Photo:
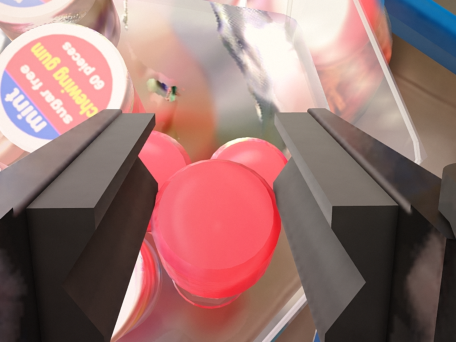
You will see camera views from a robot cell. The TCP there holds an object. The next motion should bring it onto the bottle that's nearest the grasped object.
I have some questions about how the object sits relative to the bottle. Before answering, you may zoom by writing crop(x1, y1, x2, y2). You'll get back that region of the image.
crop(100, 142, 300, 342)
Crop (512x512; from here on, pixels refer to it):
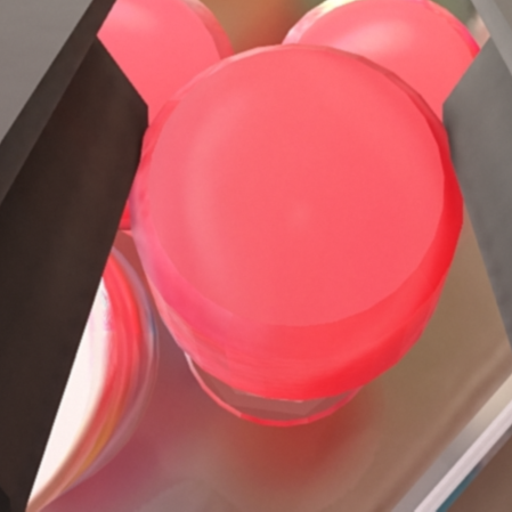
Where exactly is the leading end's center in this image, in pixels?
(296, 251)
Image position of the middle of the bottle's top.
(279, 317)
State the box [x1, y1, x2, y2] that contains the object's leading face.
[149, 116, 444, 399]
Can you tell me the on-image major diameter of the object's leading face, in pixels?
296 px
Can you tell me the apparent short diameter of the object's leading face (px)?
282 px
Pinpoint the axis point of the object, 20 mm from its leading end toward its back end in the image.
(296, 178)
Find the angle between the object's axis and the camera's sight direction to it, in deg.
18°
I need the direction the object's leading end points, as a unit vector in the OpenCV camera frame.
[-0.02, 0.43, 0.90]
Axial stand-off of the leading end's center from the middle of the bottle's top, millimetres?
Hard to tell from nearly end-on: about 31 to 48 mm. A side view would help.
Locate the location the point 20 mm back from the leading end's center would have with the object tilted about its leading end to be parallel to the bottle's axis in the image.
(295, 236)
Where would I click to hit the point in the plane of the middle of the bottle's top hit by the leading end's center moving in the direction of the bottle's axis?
(298, 269)
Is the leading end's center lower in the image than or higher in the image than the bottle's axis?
Higher
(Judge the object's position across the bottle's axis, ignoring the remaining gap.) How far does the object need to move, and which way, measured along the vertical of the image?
5.7 mm toward the bottom
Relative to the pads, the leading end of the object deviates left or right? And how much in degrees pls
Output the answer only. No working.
0°
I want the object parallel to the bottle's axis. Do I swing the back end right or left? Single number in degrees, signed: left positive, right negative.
0
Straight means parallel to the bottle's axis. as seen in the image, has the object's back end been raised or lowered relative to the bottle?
it's been raised.
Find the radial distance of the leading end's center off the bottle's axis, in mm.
6.2 mm
